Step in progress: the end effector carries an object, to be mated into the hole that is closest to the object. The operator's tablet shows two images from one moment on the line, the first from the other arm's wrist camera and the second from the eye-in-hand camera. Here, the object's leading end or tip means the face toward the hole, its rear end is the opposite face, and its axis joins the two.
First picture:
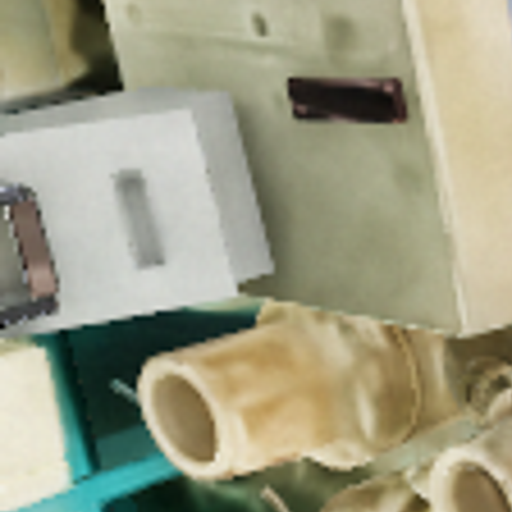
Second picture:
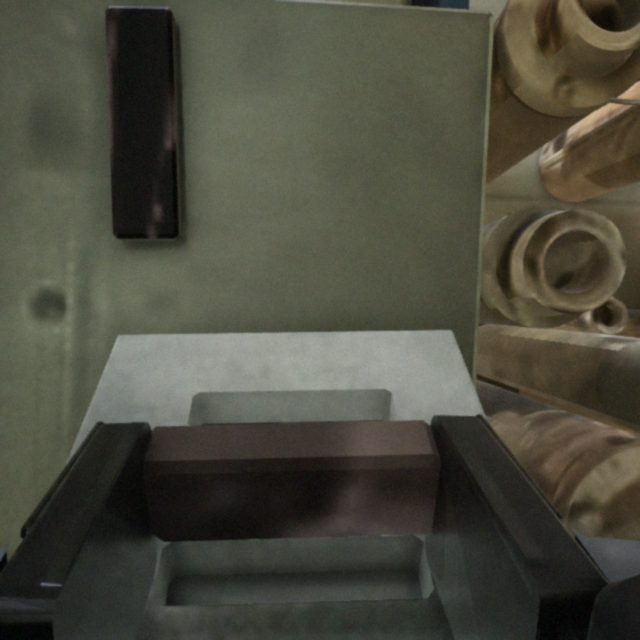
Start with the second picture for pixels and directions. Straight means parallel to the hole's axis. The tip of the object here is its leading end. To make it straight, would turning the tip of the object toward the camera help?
No
